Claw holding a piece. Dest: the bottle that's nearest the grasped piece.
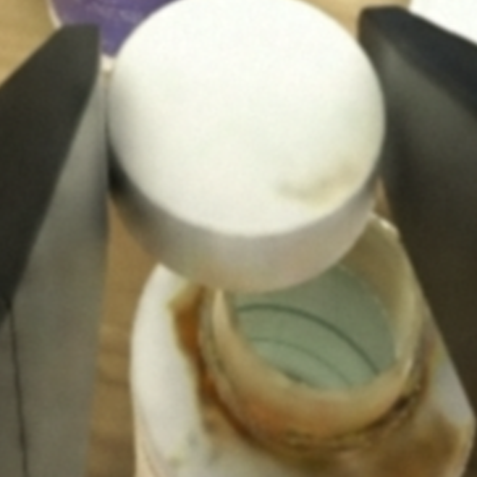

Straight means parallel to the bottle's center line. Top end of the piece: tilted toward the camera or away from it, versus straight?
Away
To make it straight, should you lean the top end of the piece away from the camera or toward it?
toward
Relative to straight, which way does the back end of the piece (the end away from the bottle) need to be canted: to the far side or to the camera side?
Camera side
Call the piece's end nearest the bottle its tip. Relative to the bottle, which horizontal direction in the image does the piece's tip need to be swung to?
Left
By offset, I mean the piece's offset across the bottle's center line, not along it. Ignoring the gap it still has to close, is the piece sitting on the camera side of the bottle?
No
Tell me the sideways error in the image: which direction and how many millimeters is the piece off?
Left, 11.1 mm
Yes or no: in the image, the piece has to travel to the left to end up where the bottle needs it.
No
